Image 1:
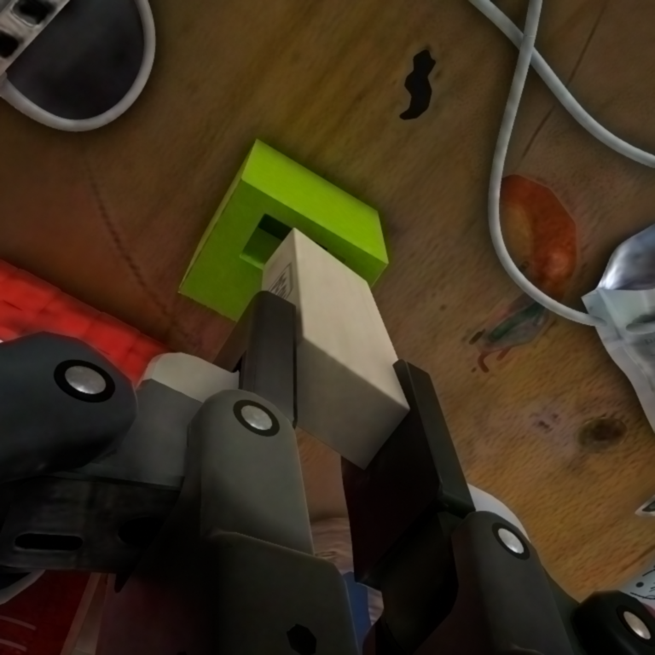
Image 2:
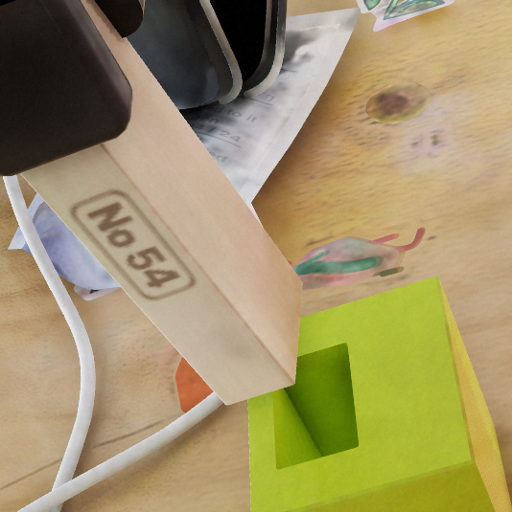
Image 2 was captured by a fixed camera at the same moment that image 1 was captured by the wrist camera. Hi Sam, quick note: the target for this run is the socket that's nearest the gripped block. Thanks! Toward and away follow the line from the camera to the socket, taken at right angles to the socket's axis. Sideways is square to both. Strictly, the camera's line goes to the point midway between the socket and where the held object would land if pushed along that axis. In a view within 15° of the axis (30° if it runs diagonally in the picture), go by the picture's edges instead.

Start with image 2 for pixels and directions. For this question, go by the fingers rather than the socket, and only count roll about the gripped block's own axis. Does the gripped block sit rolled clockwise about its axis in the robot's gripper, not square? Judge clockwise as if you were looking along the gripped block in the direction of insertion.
Yes

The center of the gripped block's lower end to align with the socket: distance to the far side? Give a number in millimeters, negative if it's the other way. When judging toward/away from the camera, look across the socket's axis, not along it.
-6

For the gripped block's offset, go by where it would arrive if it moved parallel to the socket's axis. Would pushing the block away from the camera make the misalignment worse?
Yes

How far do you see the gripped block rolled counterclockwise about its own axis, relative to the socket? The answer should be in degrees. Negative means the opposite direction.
-7.0

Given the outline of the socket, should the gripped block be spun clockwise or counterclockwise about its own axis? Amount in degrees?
7.0 degrees counterclockwise

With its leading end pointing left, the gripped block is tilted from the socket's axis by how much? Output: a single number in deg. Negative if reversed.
-7.8

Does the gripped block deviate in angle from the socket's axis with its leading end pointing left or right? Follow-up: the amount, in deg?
7.8 degrees right
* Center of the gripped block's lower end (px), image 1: (315, 274)
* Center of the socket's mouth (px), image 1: (292, 258)
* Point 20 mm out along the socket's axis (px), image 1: (289, 288)
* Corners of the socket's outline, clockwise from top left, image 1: (264, 212), (346, 259), (318, 300), (238, 257)
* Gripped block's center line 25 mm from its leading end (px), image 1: (321, 306)
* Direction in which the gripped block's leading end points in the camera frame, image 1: [-0.07, -0.37, 0.93]
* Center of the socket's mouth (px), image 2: (313, 403)
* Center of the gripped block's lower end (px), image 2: (265, 342)
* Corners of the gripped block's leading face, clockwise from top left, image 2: (238, 304), (303, 282), (296, 385), (226, 407)
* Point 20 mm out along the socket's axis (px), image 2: (272, 328)
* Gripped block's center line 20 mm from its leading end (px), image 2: (205, 267)
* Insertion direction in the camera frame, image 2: [0.30, 0.62, 0.72]
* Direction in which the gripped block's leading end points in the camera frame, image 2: [0.42, 0.57, 0.70]
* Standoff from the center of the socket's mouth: 13 mm
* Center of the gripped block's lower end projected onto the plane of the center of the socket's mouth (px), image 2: (291, 388)
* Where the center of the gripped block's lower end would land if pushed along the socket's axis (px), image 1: (316, 256)

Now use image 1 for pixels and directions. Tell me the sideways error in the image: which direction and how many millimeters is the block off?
Right, 7 mm
